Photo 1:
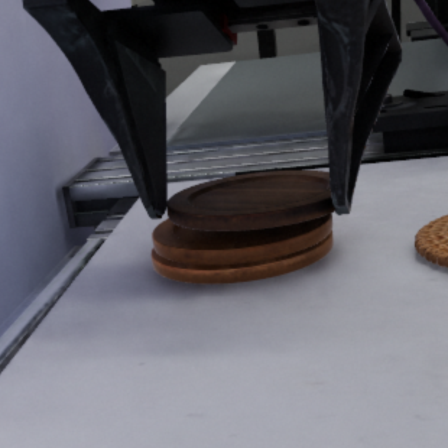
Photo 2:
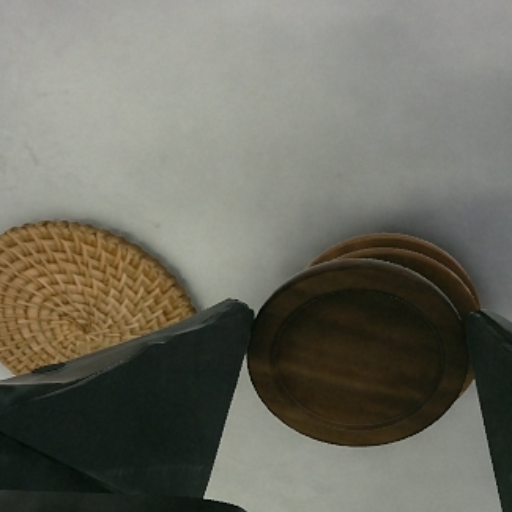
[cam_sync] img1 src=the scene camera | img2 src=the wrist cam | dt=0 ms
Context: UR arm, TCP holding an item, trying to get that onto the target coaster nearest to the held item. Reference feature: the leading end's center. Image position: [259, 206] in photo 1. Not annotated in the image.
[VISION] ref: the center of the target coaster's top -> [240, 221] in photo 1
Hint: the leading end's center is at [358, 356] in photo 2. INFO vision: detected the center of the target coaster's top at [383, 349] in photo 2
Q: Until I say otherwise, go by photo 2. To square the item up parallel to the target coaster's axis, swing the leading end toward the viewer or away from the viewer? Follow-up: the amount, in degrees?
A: away, 1 degree

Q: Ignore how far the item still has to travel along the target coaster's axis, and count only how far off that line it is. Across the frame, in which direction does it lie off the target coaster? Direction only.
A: left

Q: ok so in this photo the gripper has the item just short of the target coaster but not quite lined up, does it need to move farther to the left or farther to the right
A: farther to the right
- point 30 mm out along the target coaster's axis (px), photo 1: [233, 162]
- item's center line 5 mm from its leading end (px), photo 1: [258, 196]
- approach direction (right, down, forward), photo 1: [0.13, 0.91, 0.39]
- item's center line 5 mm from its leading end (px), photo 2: [358, 363]
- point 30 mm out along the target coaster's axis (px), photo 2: [386, 394]
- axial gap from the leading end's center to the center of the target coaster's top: 7.8 mm
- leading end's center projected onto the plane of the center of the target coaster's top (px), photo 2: [359, 346]
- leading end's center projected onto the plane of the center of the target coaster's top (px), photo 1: [261, 221]

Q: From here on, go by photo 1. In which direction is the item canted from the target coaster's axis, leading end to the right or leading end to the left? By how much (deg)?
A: 0 degrees
